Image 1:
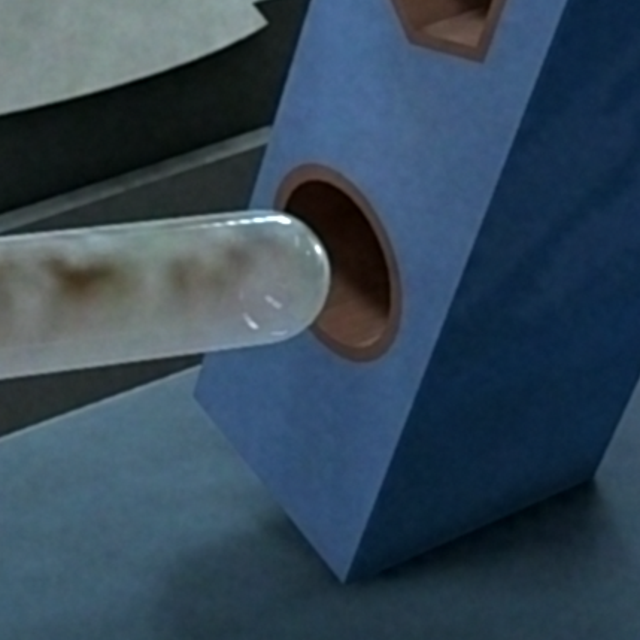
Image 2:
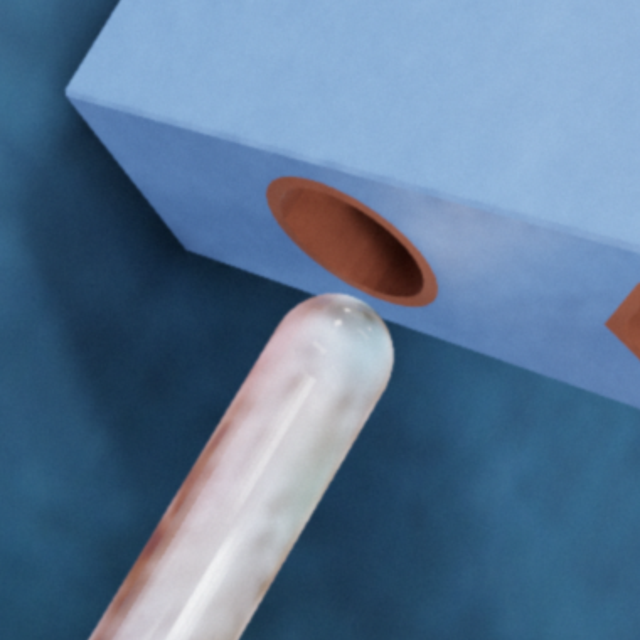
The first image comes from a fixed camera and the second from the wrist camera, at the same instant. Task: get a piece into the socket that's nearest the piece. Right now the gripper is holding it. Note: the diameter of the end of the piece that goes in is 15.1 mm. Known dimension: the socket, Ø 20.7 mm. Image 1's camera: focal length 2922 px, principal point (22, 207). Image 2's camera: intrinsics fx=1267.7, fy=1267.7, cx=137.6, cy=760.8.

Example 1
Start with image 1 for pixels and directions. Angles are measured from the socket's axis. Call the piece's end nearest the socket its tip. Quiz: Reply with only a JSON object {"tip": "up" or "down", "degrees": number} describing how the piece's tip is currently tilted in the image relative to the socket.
{"tip": "down", "degrees": 11}
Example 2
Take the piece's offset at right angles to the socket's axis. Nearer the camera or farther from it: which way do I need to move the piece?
Farther from it.
